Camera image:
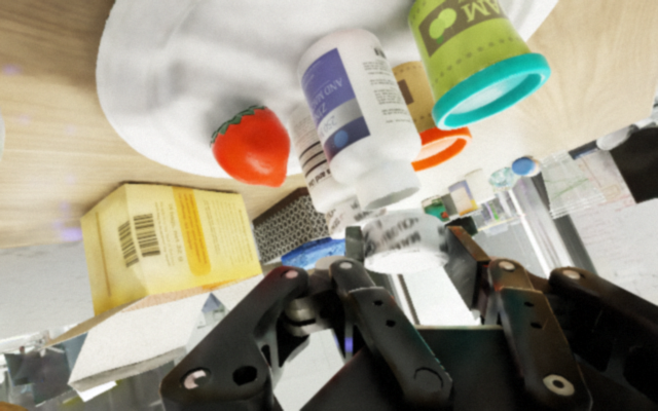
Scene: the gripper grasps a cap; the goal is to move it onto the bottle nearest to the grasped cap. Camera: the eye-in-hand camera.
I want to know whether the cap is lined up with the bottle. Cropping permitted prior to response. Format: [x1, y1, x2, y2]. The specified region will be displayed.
[310, 160, 460, 310]
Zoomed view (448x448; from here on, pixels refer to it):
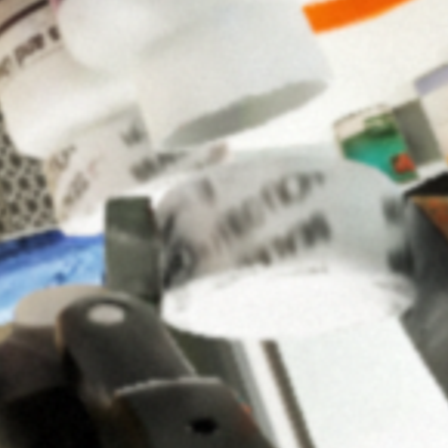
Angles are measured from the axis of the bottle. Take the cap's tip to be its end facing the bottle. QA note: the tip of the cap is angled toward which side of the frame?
Right
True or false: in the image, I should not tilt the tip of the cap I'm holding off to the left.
False
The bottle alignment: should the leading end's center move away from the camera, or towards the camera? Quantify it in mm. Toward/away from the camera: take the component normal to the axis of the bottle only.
Can't tell exactly from this view: somewhere between 2 mm towards and 10 mm away. I'd look again from closer, or from another side.
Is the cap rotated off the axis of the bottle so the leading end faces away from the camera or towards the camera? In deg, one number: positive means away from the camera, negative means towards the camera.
+16
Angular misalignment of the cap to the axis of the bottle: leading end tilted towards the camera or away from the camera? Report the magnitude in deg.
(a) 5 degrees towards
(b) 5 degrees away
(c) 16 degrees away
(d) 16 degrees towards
c
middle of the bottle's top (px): [243, 117]
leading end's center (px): [275, 200]
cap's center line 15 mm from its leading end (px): [283, 292]
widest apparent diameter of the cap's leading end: 246 px
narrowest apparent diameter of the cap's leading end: 87 px
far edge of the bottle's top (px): [249, 132]
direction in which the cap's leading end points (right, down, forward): [0.00, -0.91, 0.42]
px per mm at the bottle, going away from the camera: 1.1
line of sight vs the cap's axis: 69 degrees
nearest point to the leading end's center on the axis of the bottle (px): [275, 200]
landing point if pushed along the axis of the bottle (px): [243, 117]
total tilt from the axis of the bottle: 22 degrees
